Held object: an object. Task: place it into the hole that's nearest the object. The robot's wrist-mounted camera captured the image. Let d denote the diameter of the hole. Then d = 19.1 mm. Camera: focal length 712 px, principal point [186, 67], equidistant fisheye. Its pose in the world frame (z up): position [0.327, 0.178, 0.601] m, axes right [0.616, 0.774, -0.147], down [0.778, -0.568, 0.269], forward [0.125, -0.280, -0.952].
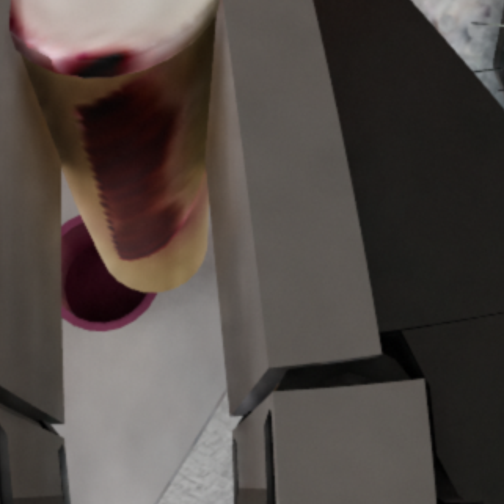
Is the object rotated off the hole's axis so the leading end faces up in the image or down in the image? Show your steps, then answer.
Leading end at [153, 241]
50 mm back along its center line: [127, 90]
If it were straight, that would be at [131, 120]
The difference has a component of 30.6 px up in the image
At about 9.79 px/mm, that's 30.6 / 9.79 = 3.1 mm
Its tail end leans asin(3.1 / 50) = 4° that way, so its leading end points down in the image
Answer: down
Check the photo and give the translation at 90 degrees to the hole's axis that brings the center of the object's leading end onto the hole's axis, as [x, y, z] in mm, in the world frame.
[-5.0, -8.5, 2.8]
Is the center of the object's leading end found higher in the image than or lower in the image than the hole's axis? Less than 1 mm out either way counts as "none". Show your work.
Leading end at [153, 241], hole at [100, 270]
Gap along the axis ≈ 16.0 mm
Pushed straight in, it lands at [156, 260]
Its miss has a component of 10.4 px up in the image
Scale that way ≈ 5.41 px/mm
Offset = 10.4 / 5.41 = 1.9 mm
Answer: higher
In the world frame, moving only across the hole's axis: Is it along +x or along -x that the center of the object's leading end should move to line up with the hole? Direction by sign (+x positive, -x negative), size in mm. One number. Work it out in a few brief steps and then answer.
Move right ≈ -10.1 mm, along [0.62, 0.77, -0.15]
Move down in the image ≈ 1.9 mm, along [0.64, -0.38, 0.67]
x: -10.1 × 0.62 + 1.9 × 0.64 = -5.0 mm
Answer: -5.0
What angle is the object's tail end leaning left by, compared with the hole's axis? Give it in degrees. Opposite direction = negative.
+1
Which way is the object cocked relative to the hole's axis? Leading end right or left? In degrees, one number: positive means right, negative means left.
+1
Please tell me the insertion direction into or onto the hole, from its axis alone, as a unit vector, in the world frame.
[0.46, -0.51, -0.73]
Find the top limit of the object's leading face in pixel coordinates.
[154, 190]
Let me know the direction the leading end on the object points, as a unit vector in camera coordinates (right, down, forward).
[0.01, 0.51, 0.86]
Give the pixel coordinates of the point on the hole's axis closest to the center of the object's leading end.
[89, 251]
